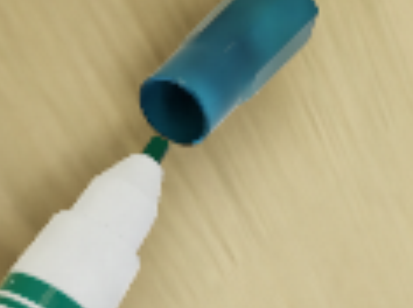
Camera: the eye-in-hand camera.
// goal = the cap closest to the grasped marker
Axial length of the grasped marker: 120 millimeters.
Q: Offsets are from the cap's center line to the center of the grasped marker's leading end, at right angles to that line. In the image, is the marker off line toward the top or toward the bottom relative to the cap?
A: Toward the bottom
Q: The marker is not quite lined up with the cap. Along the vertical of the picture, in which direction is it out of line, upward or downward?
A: Downward
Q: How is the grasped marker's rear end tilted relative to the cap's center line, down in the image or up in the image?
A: down
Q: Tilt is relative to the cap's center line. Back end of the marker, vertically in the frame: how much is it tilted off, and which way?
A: 9.7°, down
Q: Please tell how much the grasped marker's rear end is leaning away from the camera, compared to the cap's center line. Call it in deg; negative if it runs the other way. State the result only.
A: -1.4
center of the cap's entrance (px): (172, 112)
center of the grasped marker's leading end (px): (164, 138)
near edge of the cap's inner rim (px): (190, 93)
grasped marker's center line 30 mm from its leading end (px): (76, 273)
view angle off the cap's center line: 51.9 degrees
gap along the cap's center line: 3.6 mm
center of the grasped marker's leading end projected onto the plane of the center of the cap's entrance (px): (177, 126)
